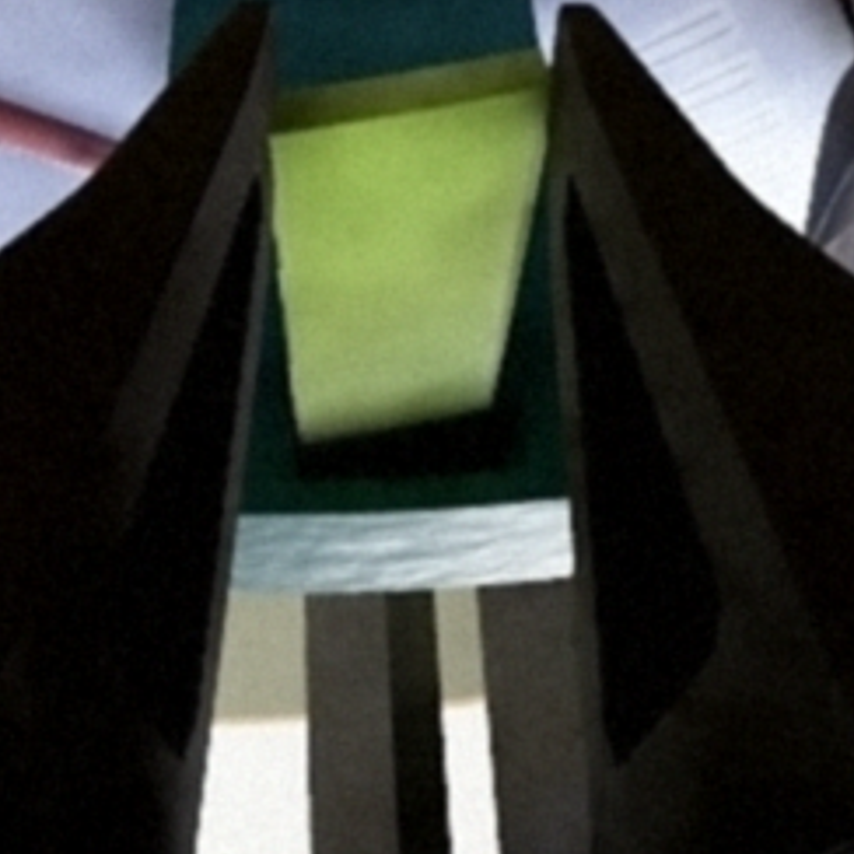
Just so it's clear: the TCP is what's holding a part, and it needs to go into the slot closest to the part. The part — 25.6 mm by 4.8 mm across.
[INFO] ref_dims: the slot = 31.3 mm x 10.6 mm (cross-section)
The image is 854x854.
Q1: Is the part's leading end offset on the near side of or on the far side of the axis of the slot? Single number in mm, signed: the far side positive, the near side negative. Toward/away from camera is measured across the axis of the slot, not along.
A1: +4.4
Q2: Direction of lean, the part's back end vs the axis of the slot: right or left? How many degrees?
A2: Right, 1°
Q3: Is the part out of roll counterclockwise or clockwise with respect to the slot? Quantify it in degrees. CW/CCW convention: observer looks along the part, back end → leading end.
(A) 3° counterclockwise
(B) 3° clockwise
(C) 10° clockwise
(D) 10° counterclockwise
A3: D
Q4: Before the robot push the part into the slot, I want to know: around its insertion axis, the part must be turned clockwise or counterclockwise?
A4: Clockwise
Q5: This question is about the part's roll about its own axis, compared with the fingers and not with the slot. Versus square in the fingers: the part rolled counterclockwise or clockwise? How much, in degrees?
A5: Counterclockwise, 14°
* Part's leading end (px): (393, 411)
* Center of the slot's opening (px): (406, 442)
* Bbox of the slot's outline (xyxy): [286, 399, 529, 481]
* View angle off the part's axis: 22°
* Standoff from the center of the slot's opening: 0.8 mm
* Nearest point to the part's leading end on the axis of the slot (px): (406, 440)
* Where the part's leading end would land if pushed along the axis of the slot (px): (393, 413)
